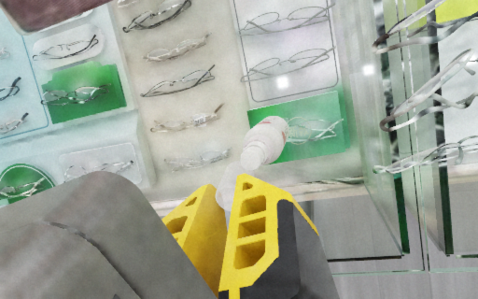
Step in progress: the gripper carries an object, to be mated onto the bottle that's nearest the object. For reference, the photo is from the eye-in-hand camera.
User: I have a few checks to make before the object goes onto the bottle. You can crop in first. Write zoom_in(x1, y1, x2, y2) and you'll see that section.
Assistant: zoom_in(210, 120, 310, 220)
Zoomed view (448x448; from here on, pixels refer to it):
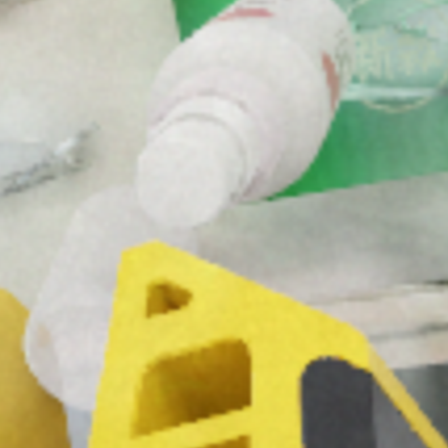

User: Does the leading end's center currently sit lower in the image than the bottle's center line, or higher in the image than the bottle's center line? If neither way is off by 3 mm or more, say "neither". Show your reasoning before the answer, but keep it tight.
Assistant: Leading end at (132, 244), bottle at (179, 185)
Gap along the axis ≈ 8.0 mm
Pushed straight on, it lands at (146, 226)
Its miss has a component of 43.0 px down in the image
Scale that way ≈ 7.45 px/mm
Offset = 43.0 / 7.45 = 5.8 mm
Final answer: lower

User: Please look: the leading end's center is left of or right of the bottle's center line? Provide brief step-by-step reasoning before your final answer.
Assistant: Leading end at (132, 244), bottle at (179, 185)
Gap along the axis ≈ 8.0 mm
Pushed straight on, it lands at (146, 226)
Its miss has a component of 32.2 px left
Scale that way ≈ 7.57 px/mm
Offset = 32.2 / 7.57 = 4.3 mm
Final answer: left

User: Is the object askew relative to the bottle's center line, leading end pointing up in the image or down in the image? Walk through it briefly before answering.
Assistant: Leading end at (132, 244)
20 mm back along its center line: (100, 333)
If it were straight, that would be at (90, 296)
The difference has a component of 37.4 px down in the image
At about 8.53 px/mm, that's 37.4 / 8.53 = 4.4 mm
Its tail end leans asin(4.4 / 20) = 13° that way, so its leading end points up in the image
Final answer: up

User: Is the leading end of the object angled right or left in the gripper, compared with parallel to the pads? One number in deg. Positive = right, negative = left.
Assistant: 0

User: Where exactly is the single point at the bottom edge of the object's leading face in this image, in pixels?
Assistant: (135, 300)

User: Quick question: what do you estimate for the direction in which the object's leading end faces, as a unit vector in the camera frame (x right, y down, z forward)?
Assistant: [0.18, -0.42, 0.89]

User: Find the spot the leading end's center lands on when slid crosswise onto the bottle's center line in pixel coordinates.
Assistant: (166, 201)
